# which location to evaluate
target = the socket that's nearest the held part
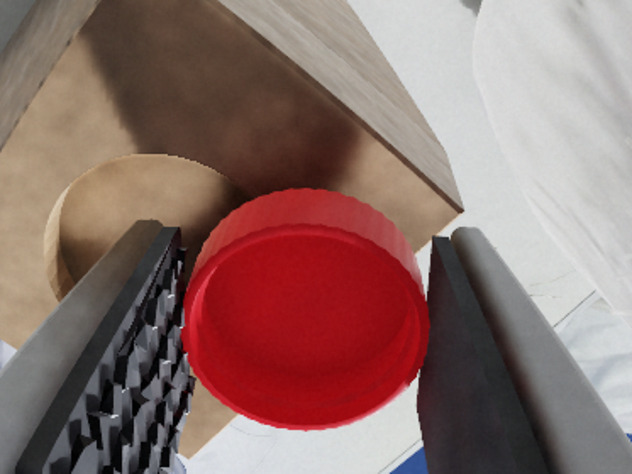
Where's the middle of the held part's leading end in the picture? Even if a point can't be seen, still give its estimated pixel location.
(307, 289)
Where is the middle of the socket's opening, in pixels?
(159, 269)
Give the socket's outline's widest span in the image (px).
243 px
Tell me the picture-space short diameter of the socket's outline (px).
207 px
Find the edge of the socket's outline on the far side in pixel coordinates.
(140, 362)
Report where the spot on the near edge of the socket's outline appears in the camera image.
(183, 157)
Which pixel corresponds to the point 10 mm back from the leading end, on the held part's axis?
(304, 331)
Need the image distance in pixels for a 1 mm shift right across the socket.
6.8
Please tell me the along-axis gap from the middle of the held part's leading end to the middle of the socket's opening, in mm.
6.9 mm
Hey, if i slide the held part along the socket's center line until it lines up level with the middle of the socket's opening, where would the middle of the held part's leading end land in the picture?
(310, 264)
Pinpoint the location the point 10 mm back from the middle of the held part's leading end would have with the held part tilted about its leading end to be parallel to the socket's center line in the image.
(303, 332)
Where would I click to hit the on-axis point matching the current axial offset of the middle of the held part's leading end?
(148, 294)
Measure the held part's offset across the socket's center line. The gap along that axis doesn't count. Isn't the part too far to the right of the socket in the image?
Yes
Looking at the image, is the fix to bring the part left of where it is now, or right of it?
The fix is to bring it left.
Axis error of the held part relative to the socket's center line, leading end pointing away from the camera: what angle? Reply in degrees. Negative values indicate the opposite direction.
1.0
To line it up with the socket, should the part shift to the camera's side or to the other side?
the other side
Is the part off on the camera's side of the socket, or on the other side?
the camera's side
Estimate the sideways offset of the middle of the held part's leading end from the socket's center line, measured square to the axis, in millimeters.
21.9 mm
